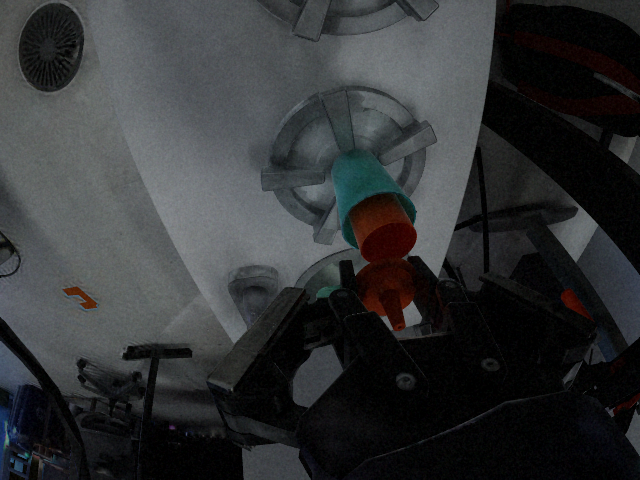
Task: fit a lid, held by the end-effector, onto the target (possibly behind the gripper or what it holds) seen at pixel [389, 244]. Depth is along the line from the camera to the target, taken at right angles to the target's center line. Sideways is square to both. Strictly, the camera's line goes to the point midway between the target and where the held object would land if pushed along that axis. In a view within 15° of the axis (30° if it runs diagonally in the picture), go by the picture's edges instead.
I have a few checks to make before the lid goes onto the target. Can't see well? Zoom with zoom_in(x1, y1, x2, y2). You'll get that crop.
zoom_in(280, 170, 460, 350)
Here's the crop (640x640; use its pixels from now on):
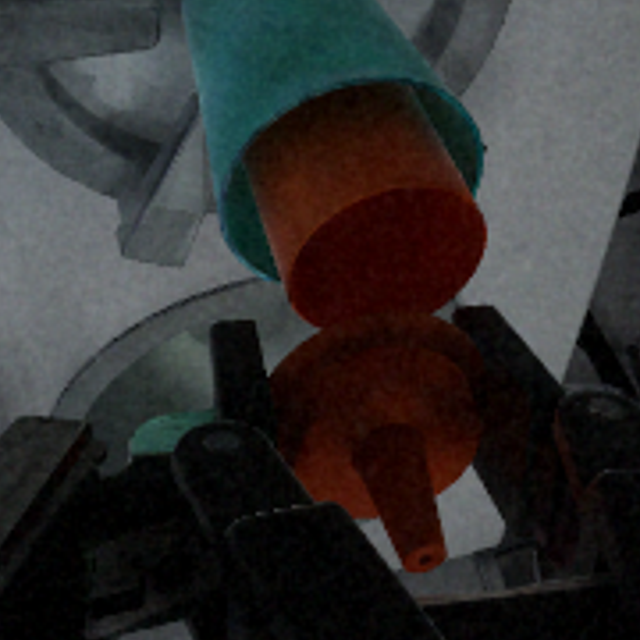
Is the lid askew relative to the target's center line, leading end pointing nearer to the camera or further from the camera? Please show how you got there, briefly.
If it were straight, the lid would be seen about 56° from end-on
It's seen about 46° from end-on
Its rear end leans 56 - 46 = 10° nearer to the camera, so its leading end points further from the camera
=> Further
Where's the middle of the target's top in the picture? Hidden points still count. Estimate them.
x=389, y=266
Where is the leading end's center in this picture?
x=371, y=404
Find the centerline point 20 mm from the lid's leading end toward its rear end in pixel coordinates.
x=406, y=503
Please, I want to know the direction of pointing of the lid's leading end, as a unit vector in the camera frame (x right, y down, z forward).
[-0.08, -0.57, 0.82]
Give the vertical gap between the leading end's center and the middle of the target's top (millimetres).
24.5
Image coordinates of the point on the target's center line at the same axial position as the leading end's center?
x=436, y=380
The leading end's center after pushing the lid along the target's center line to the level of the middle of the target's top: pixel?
x=330, y=287
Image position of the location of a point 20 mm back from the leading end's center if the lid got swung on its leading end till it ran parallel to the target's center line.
x=409, y=515
